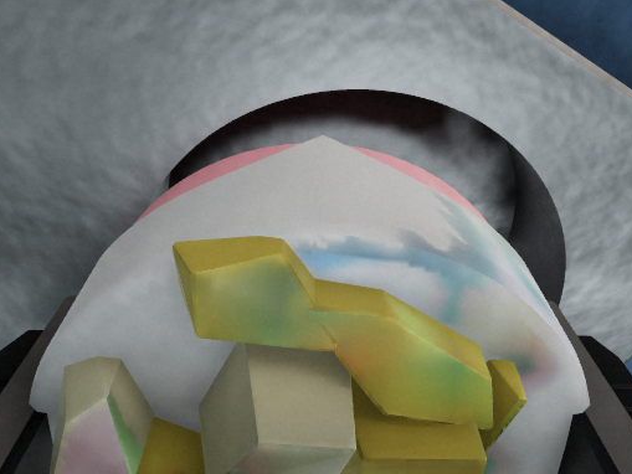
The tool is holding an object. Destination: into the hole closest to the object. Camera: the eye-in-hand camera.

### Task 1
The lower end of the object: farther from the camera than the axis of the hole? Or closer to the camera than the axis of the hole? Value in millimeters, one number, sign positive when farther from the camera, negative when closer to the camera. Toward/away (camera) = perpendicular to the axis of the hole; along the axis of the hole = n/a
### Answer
5
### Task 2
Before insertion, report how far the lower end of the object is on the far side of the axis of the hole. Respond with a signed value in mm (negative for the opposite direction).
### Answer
5
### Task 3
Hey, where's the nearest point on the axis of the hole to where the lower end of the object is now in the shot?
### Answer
(350, 298)
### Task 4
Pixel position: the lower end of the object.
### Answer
(312, 324)
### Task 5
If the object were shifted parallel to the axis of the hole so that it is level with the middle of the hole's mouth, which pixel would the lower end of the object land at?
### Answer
(312, 320)
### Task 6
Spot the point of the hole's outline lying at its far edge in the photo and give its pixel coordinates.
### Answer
(355, 444)
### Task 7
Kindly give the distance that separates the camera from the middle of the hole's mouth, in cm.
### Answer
10.0 cm
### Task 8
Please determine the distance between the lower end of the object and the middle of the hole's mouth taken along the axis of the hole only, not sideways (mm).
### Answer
1
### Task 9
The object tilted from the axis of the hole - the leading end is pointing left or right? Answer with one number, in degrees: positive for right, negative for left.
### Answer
0
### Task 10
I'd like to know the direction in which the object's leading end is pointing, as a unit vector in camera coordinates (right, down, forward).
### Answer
[-0.02, -0.43, 0.90]
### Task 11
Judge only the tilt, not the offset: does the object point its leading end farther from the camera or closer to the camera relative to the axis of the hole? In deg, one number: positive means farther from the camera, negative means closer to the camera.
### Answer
1
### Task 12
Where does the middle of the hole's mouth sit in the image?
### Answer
(350, 295)
